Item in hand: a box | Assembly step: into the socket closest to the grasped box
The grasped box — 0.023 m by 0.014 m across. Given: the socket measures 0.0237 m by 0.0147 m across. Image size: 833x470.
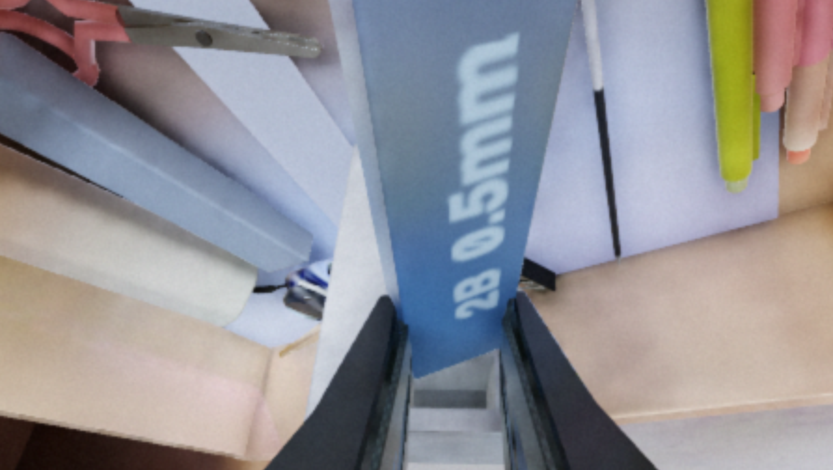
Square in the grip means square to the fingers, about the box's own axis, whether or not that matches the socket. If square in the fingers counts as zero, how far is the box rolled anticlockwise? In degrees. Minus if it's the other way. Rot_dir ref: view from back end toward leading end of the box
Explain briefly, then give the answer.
Across its leading end, its midline runs from x=403, y=355 to x=494, y=323
Square in the fingers, that would run from x=400, y=339 to x=498, y=338
So it's rolled about 22° anticlockwise
Final answer: 22

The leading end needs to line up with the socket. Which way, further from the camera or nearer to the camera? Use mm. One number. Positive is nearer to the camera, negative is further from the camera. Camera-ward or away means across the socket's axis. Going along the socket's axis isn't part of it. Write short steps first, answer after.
Leading end at x=450, y=339, socket at x=449, y=380
Gap along the axis ≈ 14.6 mm
Pushed straight in, it lands at x=450, y=361
Its miss has a component of 19.1 px further from the camera
Scale that way ≈ 3.64 px/mm
Offset = 19.1 / 3.64 = 5.2 mm
Final answer: 5.2

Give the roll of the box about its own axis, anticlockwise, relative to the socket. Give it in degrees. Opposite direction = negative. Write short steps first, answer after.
Across its leading end, its midline runs from x=403, y=355 to x=494, y=323
Matched to the socket, that would run from x=401, y=337 to x=498, y=340
So it's rolled about 24° anticlockwise
Final answer: 24

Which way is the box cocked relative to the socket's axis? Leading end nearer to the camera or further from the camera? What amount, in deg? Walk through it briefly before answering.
Leading end at x=450, y=339
50 mm back along its center line: x=449, y=166
If it were straight, that would be at x=448, y=193
The difference has a component of 28.3 px further from the camera
At about 5.36 px/mm, that's 28.3 / 5.36 = 5.3 mm
Its back end leans asin(5.3 / 50) = 6° that way, so its leading end points nearer to the camera
Final answer: Nearer, 6°

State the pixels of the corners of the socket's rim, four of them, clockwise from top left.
x=405, y=352, x=494, y=355, x=495, y=409, x=400, y=407

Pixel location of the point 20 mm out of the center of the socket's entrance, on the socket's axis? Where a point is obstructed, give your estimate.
x=448, y=351

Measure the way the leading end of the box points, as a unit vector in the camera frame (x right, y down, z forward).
[-0.03, 0.55, 0.83]

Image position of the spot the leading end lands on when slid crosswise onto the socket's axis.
x=448, y=360
